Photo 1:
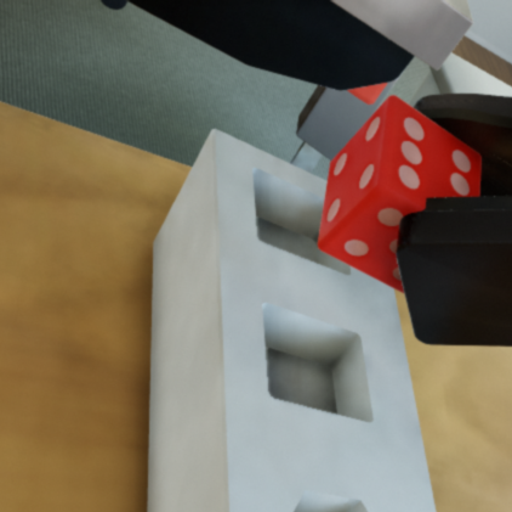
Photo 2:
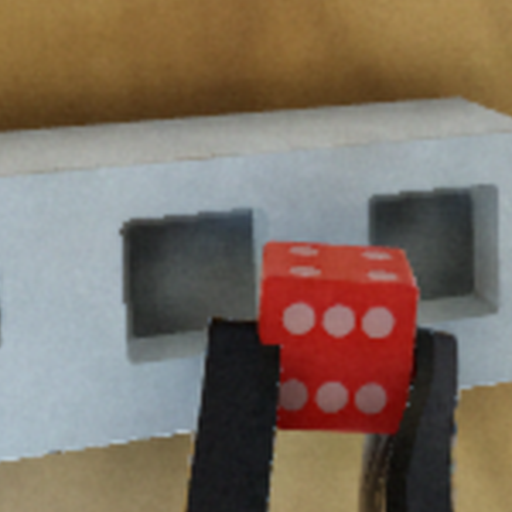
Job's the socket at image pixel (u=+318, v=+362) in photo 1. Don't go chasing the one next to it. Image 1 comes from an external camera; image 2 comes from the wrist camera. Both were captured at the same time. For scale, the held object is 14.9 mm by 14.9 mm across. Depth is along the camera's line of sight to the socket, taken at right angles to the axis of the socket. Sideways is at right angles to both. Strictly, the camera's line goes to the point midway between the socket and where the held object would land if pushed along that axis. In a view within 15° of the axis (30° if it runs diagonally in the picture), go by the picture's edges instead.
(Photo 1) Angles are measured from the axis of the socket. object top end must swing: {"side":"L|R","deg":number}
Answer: {"side":"L","deg":7.0}

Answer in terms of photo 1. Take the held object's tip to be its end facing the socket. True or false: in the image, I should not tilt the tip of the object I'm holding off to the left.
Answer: True

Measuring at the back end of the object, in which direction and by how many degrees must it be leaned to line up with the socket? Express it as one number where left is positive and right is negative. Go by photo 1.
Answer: +7.0°

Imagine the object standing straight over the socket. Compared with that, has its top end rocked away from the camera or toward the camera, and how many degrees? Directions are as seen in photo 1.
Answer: Toward the camera, 11.1 degrees.

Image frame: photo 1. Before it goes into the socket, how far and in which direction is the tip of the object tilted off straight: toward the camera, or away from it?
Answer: 11.1° away from the camera

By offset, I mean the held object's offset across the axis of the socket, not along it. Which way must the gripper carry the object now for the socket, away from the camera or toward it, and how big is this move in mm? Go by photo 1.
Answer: Toward the camera, 9.0 mm.

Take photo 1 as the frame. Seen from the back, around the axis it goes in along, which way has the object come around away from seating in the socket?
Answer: Clockwise

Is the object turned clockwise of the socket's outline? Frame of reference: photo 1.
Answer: Yes.

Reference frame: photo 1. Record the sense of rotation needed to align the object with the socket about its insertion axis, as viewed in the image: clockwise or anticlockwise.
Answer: anticlockwise

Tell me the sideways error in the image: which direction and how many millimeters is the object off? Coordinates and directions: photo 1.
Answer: Left, 6.3 mm
